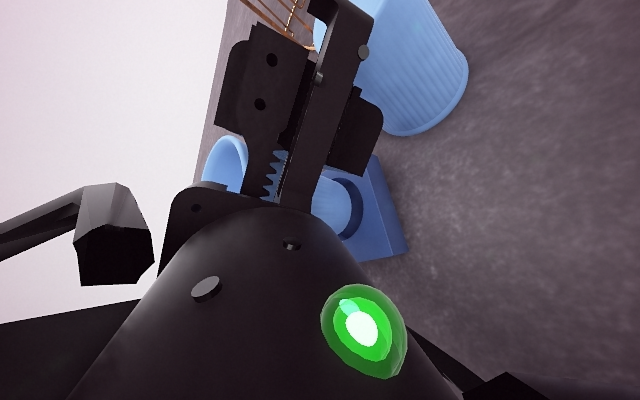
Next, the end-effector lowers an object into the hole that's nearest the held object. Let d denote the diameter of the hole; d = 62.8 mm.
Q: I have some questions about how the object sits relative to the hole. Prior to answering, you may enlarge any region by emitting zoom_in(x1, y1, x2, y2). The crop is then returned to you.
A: zoom_in(260, 130, 380, 250)
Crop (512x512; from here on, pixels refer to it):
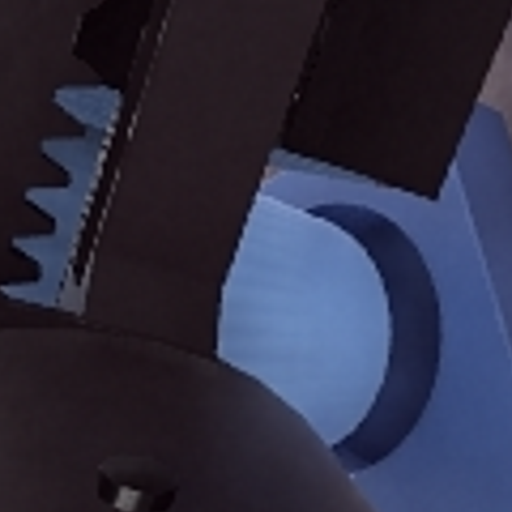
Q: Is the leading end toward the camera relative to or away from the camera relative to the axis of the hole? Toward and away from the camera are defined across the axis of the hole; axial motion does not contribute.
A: away
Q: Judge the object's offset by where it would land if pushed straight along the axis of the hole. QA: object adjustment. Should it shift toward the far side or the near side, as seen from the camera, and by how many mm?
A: Near side, 4.9 mm
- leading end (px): x=296, y=335
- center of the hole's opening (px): x=323, y=337
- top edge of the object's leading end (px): x=304, y=219
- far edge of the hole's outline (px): x=230, y=330
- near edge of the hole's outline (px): x=441, y=346
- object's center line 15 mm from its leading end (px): x=251, y=332
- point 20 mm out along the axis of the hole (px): x=263, y=332
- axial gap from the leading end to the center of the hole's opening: 0.0041 m
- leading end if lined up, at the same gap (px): x=312, y=336
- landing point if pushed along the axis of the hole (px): x=307, y=336
